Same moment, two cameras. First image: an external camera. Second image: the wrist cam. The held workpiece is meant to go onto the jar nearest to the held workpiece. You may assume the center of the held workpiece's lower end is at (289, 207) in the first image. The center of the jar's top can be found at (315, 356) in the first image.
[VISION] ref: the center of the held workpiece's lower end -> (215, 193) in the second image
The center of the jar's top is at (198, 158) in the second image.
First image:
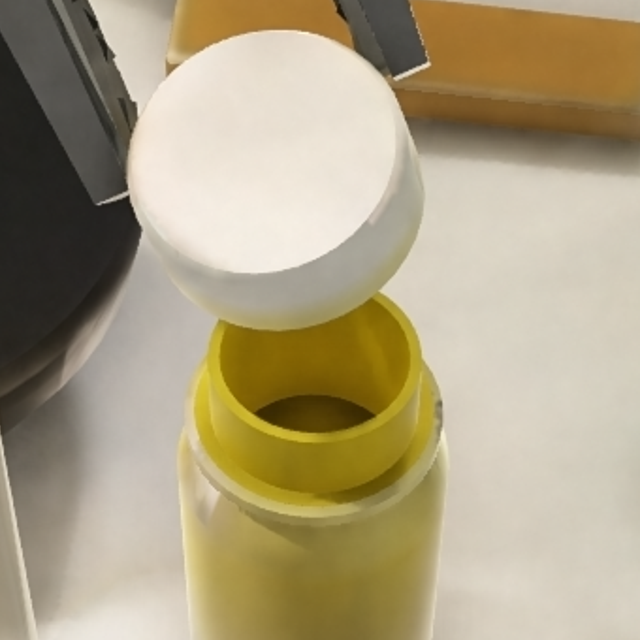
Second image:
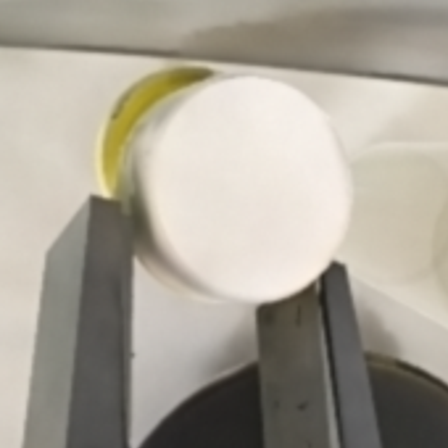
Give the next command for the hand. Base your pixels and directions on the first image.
Swing the held workpiece's back end 11° right and 16° farther from the camera, pivoting on its leading end. Move the held workpiece 3.1 mm right and 3.8 mm closer to the camera. Then push it straight on.
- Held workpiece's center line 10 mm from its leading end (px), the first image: (270, 166)
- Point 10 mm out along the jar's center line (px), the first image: (316, 303)
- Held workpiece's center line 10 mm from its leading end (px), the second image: (245, 187)
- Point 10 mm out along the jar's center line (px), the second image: (203, 158)
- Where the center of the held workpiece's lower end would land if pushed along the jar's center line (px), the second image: (201, 187)
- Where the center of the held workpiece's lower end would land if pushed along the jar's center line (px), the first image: (289, 331)
